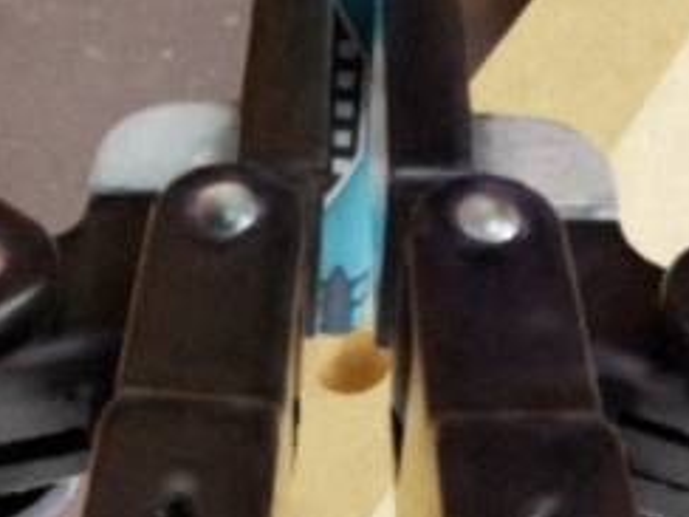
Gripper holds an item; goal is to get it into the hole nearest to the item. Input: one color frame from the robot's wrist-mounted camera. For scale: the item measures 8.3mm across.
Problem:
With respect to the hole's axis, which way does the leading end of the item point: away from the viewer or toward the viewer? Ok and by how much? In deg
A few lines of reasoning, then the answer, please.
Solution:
If it were straight, the item would be seen about 42° from end-on
It's seen about 40° from end-on
Its rear end leans 42 - 40 = 2° toward the viewer, so its leading end points away from the viewer
So: 2° away
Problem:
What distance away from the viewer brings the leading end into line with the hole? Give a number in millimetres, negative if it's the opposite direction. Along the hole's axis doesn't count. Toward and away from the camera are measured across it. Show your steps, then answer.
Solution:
Leading end at x=333, y=318, hole at x=351, y=361
Gap along the axis ≈ 12.2 mm
Pushed straight in, it lands at x=348, y=385
Its miss has a component of 22.0 px toward the viewer
Scale that way ≈ 6.38 px/mm
Offset = 22.0 / 6.38 = 3.4 mm
So: 3.4
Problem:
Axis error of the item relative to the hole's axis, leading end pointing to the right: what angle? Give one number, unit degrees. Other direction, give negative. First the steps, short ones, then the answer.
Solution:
Leading end at x=333, y=318
30 mm back along its center line: x=344, y=131
If it were straight, that would be at x=290, y=128
The difference has a component of 51.7 px to the right
At about 9.63 px/mm, that's 51.7 / 9.63 = 5.4 mm
Its rear end leans asin(5.4 / 30) = 10° that way, so its leading end points to the left
So: -10
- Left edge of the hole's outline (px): x=311, y=370
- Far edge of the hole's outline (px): x=344, y=331
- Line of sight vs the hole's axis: 41°
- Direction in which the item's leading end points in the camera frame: [-0.01, 0.72, 0.69]
